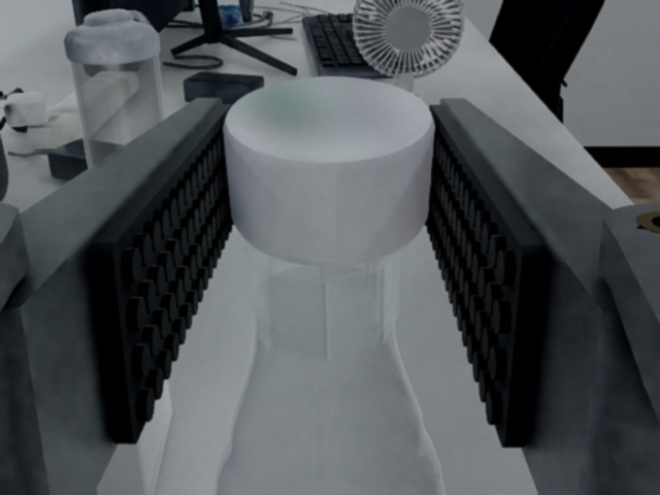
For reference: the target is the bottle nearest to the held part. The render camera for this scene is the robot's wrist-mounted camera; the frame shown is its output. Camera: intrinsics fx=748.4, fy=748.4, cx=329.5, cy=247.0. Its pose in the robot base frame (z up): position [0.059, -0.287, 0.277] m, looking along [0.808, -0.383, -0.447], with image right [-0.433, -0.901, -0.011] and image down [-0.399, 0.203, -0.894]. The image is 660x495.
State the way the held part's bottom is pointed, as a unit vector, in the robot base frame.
[0.12, -0.05, -0.99]
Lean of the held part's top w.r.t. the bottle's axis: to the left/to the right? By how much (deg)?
0°
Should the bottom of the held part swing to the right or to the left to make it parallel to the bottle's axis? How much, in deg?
0°
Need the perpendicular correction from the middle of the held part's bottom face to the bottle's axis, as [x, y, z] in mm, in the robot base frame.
[2.2, 0.7, 0.0]
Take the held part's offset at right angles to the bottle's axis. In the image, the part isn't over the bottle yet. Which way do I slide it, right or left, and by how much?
Left, 2 mm
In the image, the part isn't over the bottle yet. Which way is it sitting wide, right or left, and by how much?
Right, 2 mm
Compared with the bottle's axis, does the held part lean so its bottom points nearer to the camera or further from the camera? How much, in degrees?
7° further
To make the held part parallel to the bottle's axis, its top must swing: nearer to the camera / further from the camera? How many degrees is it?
7° further
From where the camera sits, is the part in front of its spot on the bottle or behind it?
in front
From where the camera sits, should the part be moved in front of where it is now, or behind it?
behind
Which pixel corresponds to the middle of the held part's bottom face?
(329, 215)
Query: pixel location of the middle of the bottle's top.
(321, 244)
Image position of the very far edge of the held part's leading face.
(328, 169)
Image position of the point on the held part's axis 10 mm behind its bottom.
(329, 162)
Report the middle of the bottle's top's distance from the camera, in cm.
13.2 cm
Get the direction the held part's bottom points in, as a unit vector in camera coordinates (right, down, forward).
[0.01, 0.83, 0.56]
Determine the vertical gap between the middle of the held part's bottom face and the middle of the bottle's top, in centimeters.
0.6
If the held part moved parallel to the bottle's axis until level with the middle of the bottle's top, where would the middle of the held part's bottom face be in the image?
(330, 248)
